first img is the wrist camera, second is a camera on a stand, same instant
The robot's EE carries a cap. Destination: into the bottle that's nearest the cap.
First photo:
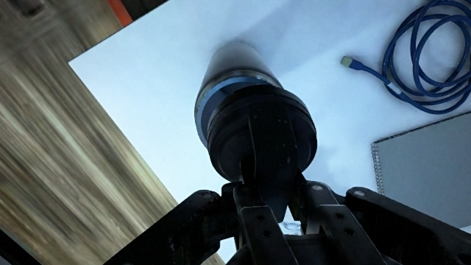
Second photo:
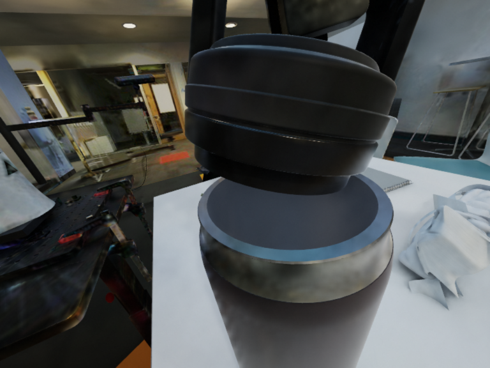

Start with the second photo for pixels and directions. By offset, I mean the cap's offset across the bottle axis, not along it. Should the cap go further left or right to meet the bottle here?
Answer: right
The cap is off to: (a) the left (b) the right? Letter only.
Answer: a
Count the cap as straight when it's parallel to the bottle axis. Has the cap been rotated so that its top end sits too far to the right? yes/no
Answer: yes
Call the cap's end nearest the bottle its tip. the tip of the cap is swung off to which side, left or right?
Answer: left
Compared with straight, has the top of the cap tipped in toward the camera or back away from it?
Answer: It has tipped 3 degrees back away from the camera.
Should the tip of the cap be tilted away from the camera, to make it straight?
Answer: Yes
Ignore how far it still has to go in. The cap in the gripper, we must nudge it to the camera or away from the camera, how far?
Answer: To the camera, 9.8 mm.
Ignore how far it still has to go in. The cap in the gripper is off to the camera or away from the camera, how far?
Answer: Away from the camera, 9.8 mm.
